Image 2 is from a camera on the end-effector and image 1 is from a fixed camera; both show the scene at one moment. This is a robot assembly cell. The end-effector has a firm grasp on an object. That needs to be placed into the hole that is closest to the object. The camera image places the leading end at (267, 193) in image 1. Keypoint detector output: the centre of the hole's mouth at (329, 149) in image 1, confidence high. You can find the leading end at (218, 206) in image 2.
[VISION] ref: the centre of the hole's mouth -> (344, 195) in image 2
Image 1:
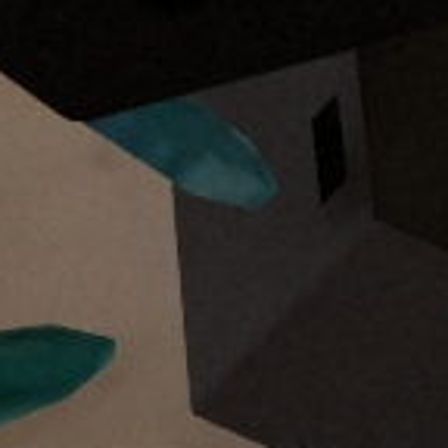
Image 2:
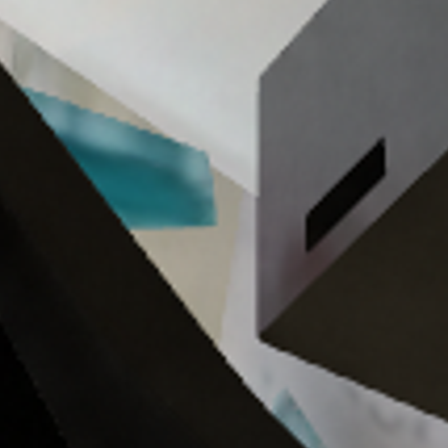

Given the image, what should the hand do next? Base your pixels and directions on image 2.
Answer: Swing the object's tail end 6° up in the image and 7° away from the camera, pivoting on its leading end. Roll it 5° clockwise, as seen from its tail end. Move the object 0.0045 m up in the image and 0.0063 m towards the camera. Then push it straight in.

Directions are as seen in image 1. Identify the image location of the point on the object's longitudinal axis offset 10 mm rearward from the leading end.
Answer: (182, 138)

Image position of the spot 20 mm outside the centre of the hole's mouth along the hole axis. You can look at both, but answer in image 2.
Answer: (107, 91)

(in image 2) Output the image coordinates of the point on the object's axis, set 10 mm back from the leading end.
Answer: (104, 171)

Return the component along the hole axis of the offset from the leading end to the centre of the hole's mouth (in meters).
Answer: 0.0063 m

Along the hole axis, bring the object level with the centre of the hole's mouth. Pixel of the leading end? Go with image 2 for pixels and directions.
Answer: (290, 237)

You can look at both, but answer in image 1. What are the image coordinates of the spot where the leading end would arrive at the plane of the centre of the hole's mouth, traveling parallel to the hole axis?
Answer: (326, 220)
